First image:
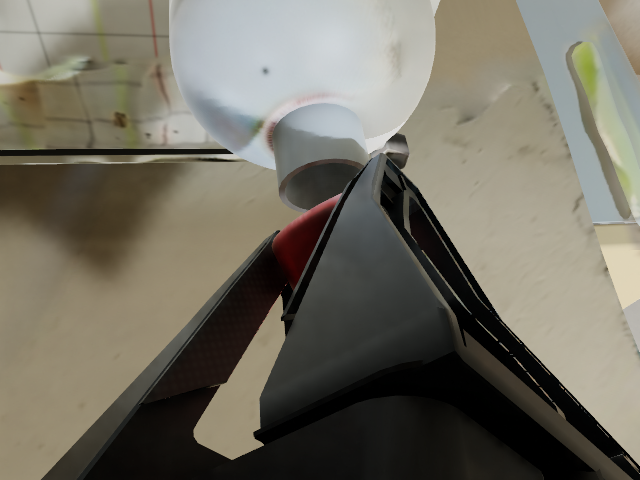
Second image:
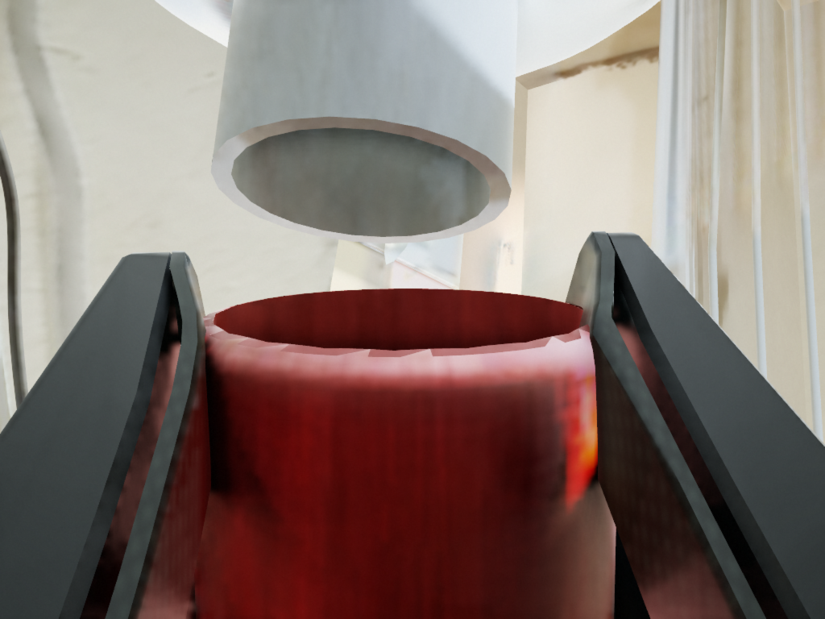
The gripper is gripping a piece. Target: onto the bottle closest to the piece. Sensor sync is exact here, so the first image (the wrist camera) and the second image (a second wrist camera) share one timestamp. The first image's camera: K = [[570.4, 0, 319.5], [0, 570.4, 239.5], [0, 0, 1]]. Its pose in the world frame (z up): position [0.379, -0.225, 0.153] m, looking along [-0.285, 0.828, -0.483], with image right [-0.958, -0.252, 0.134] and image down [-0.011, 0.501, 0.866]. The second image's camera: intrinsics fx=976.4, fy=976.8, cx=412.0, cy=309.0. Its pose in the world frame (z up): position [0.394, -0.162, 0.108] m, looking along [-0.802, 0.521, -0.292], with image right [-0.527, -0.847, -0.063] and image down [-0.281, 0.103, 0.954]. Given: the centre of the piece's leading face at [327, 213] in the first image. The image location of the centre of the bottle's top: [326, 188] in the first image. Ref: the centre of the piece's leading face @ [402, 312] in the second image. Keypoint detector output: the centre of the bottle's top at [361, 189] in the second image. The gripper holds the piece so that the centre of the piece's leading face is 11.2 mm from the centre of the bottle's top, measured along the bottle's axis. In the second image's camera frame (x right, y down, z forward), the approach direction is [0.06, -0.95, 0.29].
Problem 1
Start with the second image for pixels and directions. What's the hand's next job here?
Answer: Swing the piece's rear end 5° to the left and 26° nearer to the camera, pivoting on its leading end. Shift the piece 3.5 mm to the left and 6.3 mm further from the camera. Then push it straight on.
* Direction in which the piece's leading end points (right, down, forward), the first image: [-0.47, -0.87, 0.17]
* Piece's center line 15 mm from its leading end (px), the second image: [404, 528]
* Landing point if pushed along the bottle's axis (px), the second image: [412, 157]
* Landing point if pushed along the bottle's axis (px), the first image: [320, 171]
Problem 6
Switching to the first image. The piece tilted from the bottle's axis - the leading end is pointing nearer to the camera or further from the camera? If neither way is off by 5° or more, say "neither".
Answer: Nearer
